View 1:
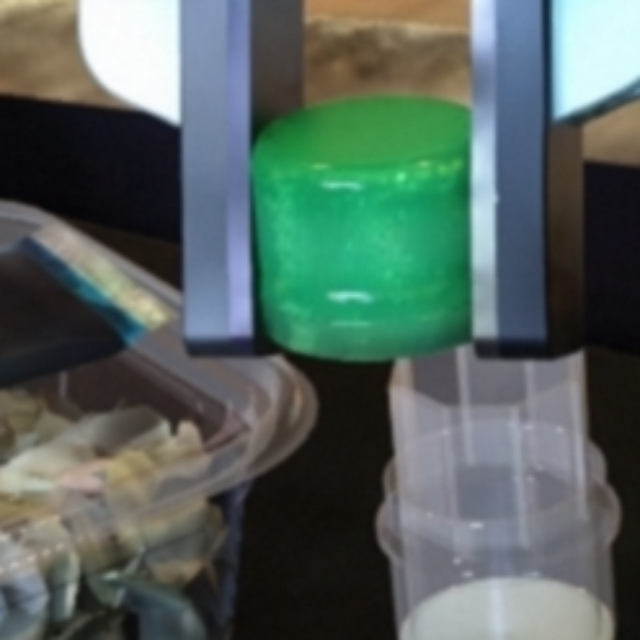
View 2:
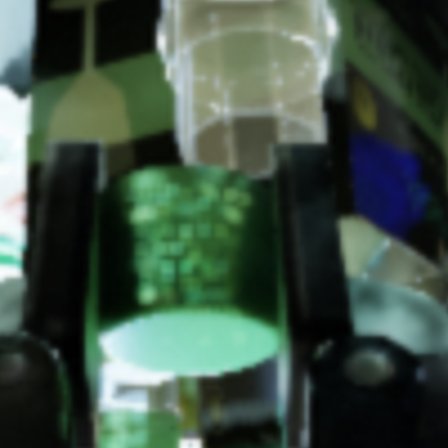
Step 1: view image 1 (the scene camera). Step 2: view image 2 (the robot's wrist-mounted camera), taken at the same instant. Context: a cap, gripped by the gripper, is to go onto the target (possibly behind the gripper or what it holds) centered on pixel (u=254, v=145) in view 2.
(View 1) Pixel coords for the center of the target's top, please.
[488, 367]
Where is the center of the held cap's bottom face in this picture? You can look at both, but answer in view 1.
[384, 315]
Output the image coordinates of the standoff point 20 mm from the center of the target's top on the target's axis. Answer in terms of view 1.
[474, 189]
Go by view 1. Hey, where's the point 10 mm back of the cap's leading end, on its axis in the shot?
[378, 222]
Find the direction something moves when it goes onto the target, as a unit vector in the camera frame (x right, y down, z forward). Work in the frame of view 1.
[0.11, 0.89, 0.45]
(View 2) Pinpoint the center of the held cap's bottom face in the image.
[185, 210]
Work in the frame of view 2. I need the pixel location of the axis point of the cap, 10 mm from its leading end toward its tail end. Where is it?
[187, 276]
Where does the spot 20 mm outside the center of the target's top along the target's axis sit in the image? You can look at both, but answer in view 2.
[261, 282]
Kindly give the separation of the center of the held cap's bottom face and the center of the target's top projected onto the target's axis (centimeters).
0.77
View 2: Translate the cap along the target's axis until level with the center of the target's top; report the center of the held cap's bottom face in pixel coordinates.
[183, 159]
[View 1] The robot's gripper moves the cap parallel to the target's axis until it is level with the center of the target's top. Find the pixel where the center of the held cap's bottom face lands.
[390, 382]
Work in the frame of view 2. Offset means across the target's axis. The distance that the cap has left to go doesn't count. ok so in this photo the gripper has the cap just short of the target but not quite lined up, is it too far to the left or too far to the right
too far to the left
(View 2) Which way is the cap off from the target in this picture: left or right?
left
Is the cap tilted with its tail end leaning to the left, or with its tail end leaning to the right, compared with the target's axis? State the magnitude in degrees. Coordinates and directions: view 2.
0°
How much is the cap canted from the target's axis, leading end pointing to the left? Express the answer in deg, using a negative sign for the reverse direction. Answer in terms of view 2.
0
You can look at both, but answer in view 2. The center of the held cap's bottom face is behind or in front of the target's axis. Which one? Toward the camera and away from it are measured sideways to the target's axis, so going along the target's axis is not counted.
Behind
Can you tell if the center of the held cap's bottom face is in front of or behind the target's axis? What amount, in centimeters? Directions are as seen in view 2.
0.36 cm behind
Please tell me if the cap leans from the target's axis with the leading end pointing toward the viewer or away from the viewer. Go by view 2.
Away
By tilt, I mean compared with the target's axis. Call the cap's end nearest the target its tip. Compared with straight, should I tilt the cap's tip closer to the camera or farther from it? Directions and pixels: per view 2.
Closer to the camera.
